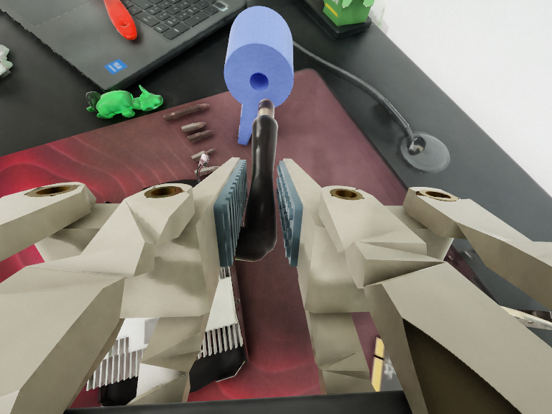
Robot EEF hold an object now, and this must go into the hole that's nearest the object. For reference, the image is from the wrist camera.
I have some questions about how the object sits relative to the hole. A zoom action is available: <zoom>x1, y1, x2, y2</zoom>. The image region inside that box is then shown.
<zoom>240, 40, 350, 150</zoom>
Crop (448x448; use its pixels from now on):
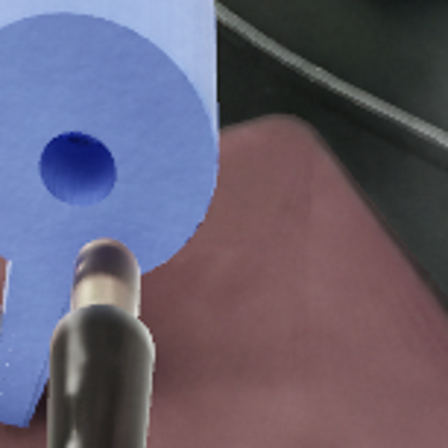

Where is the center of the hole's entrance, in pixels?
(78, 171)

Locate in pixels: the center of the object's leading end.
(107, 264)

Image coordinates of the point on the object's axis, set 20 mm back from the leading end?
(102, 337)

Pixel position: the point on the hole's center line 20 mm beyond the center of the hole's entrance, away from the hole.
(72, 251)

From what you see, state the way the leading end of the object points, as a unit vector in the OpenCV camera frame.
[0.01, -0.86, 0.52]

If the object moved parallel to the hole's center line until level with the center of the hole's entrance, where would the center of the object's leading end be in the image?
(111, 164)

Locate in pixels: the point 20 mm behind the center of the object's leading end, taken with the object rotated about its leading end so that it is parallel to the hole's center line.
(102, 356)

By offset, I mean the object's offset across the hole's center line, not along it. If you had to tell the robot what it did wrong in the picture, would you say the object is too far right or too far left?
I'd say it's too far right.

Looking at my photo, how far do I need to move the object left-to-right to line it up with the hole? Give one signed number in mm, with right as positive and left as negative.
-6.0 mm

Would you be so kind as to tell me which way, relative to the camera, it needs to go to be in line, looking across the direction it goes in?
Away from the camera

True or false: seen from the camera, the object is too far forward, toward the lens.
True

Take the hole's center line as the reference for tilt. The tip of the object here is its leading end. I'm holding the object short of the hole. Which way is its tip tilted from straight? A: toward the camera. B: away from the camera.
B

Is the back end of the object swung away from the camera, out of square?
No
